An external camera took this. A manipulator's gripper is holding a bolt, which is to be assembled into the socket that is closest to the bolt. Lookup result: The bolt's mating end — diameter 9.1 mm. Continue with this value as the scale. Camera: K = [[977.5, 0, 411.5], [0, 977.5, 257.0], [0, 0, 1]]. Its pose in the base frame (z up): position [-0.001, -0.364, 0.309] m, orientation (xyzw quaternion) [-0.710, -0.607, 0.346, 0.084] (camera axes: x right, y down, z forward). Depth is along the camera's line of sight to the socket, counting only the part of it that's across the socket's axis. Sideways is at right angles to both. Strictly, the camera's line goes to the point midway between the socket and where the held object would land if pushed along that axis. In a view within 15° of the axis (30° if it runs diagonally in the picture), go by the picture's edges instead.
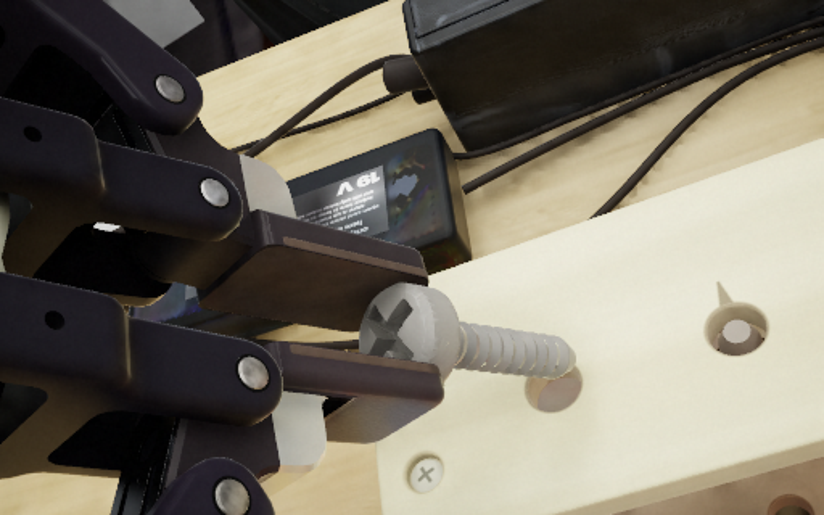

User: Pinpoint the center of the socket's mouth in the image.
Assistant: (553, 385)

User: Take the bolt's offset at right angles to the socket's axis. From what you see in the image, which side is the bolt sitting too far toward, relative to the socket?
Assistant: The right

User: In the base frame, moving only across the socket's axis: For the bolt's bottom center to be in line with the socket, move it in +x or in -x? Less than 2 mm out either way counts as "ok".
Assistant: ok

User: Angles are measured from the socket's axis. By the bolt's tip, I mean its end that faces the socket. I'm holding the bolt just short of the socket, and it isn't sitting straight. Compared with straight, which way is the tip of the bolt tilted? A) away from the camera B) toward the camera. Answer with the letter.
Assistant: A

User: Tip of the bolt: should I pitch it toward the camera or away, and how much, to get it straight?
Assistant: Toward, 6°

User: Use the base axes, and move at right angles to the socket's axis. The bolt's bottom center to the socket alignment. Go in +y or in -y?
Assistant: -y

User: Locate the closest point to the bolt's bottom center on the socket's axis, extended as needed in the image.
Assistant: (541, 366)

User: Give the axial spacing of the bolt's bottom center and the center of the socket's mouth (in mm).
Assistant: 9.0 mm

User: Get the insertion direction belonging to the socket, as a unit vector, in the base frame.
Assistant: [0.00, 0.00, -1.00]

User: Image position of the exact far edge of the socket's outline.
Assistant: (540, 364)

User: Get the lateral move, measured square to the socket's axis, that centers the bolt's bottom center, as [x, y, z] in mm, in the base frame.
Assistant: [0.5, -5.4, 0.0]

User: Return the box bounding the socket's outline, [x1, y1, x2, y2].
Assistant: [526, 360, 580, 410]

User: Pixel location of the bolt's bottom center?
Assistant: (565, 358)

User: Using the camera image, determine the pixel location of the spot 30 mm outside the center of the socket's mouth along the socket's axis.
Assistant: (510, 317)

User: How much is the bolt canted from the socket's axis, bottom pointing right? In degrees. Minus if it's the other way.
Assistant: 30

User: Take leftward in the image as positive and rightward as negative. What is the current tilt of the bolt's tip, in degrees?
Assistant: -30°

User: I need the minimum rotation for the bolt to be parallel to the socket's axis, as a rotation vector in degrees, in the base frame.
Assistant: [-26, -16, 0]

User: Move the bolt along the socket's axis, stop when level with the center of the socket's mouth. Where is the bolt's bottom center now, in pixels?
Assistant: (576, 378)

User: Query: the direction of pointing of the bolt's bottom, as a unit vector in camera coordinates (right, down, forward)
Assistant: [0.73, 0.15, 0.67]
